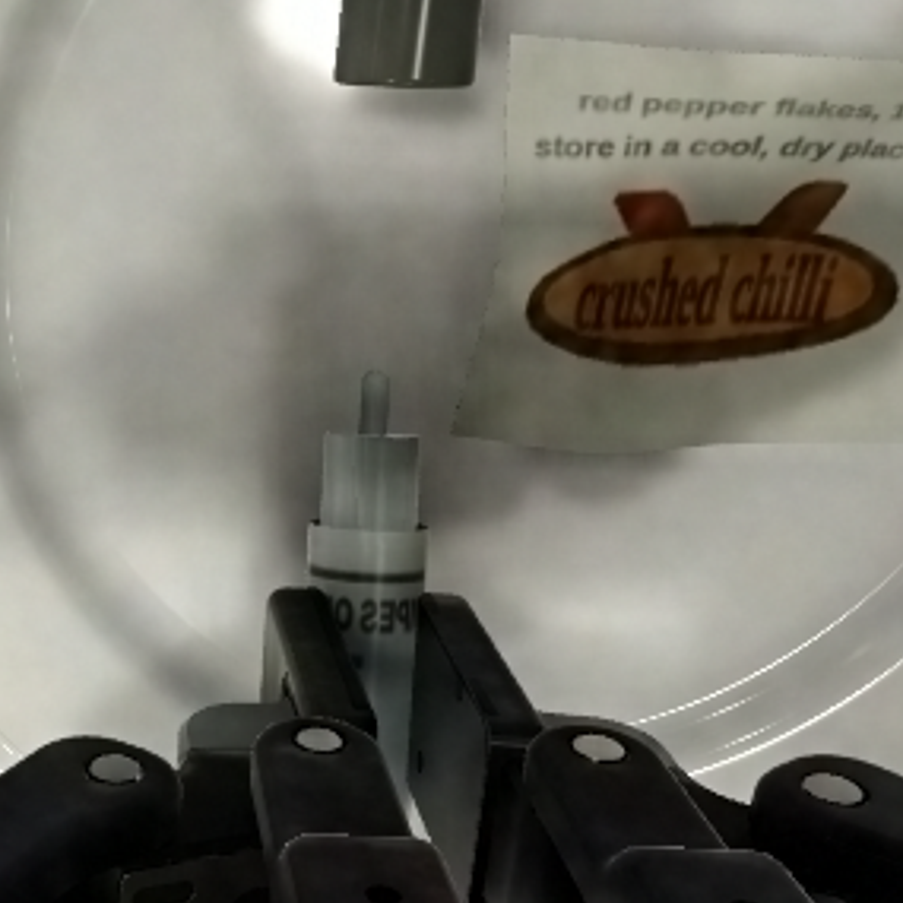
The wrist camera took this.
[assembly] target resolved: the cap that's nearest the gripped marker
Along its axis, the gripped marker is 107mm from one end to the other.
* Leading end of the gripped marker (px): (376, 368)
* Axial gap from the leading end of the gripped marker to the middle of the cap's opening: 32.1 mm
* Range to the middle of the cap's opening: 16.5 cm
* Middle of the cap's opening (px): (402, 85)
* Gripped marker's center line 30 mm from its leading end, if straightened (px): (354, 602)
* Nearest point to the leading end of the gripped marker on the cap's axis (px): (375, 374)
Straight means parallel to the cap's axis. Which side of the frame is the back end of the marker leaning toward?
Right
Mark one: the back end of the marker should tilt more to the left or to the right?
left
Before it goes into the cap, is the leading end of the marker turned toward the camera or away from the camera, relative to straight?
away
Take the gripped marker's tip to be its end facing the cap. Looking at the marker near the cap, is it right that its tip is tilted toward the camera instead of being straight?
No
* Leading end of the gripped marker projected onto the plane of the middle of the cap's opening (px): (403, 84)
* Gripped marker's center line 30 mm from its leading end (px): (363, 617)
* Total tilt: 13°
